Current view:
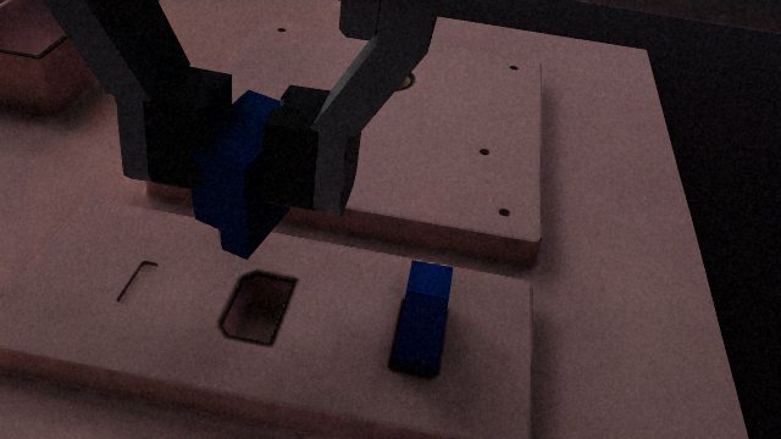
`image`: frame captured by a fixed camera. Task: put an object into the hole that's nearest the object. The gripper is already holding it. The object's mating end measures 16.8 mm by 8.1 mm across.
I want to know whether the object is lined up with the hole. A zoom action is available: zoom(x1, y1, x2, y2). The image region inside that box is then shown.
zoom(90, 110, 400, 420)
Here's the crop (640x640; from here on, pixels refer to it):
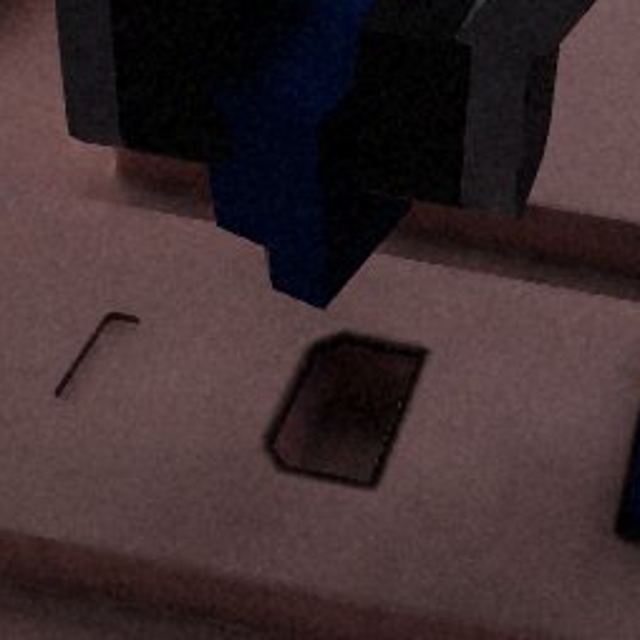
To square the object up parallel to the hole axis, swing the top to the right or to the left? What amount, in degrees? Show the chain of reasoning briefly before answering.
Lower end at (335, 242)
20 mm back along its center line: (327, 87)
If it were straight, that would be at (329, 74)
The difference has a component of 2.9 px to the left
At about 11.2 px/mm, that's 2.9 / 11.2 = 0.3 mm
Its top leans asin(0.3 / 20) = 1° that way, so its lower end points to the right
Answer: Right, 1°
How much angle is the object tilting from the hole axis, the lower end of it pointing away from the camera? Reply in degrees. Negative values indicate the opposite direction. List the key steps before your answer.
If it were straight, the object would be seen about 50° from end-on
It's seen about 45° from end-on
Its top leans 50 - 45 = 5° nearer to the camera, so its lower end points further from the camera
Answer: 5
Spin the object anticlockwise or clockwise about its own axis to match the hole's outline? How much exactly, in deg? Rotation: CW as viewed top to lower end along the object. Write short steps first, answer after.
Across its lower end, its midline runs from (301, 228) to (369, 256)
Matched to the hole, that would run from (297, 235) to (374, 250)
So it's rolled about 15° clockwise
Answer: Anticlockwise, 15°
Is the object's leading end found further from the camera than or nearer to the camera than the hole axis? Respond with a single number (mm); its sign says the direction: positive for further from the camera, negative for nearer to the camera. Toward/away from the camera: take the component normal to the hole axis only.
0.1
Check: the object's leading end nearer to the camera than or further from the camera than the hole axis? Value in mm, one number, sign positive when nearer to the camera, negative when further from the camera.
-0.1
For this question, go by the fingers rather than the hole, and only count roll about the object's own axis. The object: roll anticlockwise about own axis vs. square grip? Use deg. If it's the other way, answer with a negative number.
-15
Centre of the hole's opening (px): (345, 403)
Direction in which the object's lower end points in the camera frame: [-0.10, 0.71, 0.70]
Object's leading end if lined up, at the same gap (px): (339, 243)
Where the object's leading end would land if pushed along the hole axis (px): (341, 403)
